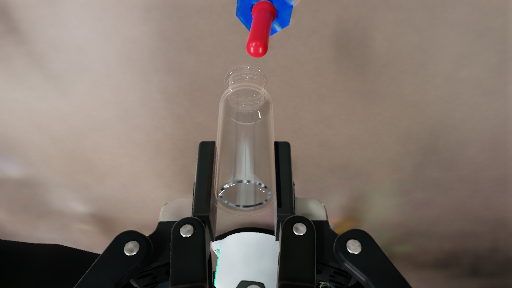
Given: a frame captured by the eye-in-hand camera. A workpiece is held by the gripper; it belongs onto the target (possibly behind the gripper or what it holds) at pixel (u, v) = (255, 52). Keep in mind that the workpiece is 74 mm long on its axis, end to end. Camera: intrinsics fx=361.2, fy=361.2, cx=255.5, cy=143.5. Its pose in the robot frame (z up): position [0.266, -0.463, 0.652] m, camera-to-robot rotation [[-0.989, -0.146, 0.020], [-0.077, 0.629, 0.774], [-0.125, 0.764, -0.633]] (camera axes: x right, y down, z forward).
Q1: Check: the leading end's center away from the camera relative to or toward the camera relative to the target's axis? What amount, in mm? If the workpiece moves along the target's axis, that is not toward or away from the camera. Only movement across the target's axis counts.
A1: Away, 3.3 mm
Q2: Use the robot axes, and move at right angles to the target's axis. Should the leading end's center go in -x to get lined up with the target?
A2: Yes
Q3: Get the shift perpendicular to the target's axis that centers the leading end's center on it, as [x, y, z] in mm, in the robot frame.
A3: [-2.3, -3.1, 0.0]
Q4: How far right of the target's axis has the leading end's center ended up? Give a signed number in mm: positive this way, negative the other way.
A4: -2.0
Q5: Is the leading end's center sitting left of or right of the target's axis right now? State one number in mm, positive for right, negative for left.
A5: -2.0
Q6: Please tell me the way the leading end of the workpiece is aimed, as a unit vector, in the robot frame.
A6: [0.14, -0.01, -0.99]
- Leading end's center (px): [246, 80]
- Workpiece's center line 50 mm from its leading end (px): [245, 155]
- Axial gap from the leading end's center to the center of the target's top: 21.3 mm
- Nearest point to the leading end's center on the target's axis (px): [250, 76]
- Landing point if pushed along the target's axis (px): [251, 56]
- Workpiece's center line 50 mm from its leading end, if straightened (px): [230, 153]
